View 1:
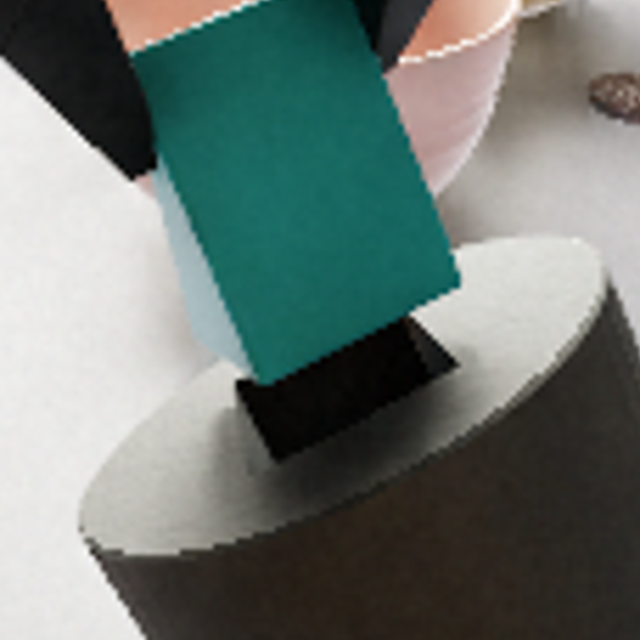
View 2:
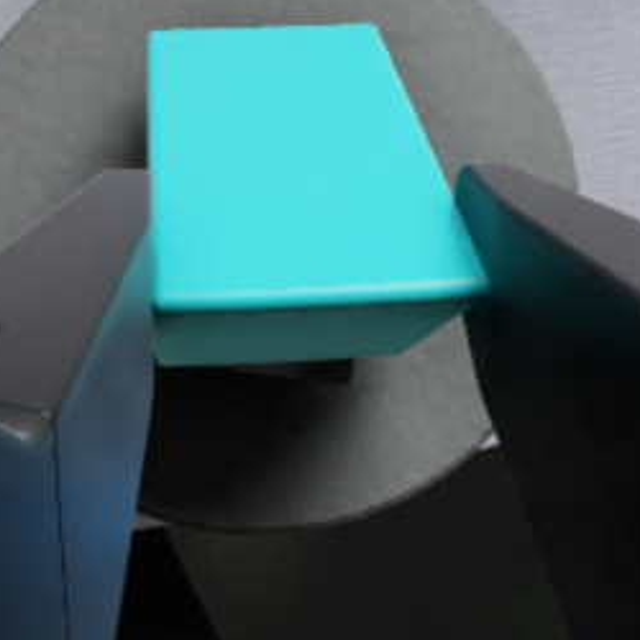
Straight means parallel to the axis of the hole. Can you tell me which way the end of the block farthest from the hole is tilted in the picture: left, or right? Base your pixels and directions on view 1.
Right
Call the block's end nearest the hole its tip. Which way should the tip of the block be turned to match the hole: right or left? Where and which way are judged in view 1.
Right
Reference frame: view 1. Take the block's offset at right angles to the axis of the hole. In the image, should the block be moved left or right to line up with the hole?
Left
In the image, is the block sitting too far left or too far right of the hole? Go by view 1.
Right
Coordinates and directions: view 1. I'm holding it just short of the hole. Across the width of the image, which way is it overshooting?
To the right.
